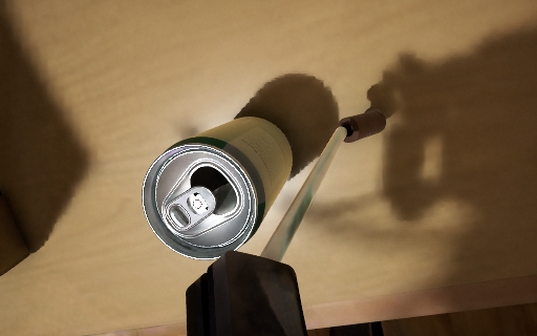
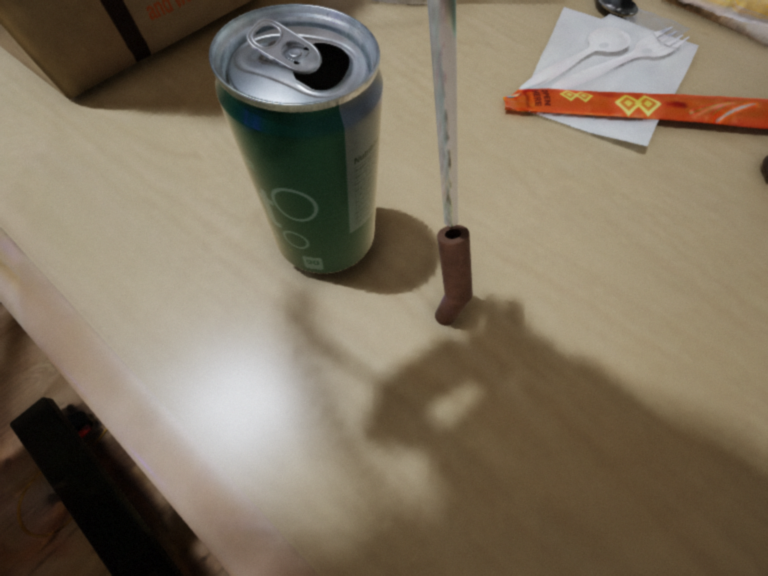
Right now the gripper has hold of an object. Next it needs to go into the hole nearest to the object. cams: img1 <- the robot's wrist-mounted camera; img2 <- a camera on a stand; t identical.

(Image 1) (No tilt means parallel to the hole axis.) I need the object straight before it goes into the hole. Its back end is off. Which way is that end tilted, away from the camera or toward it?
Toward the camera.
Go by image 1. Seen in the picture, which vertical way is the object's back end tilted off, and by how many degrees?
Down, 15°
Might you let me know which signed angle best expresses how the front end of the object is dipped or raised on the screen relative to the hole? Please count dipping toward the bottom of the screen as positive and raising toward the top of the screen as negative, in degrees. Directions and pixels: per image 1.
-15°
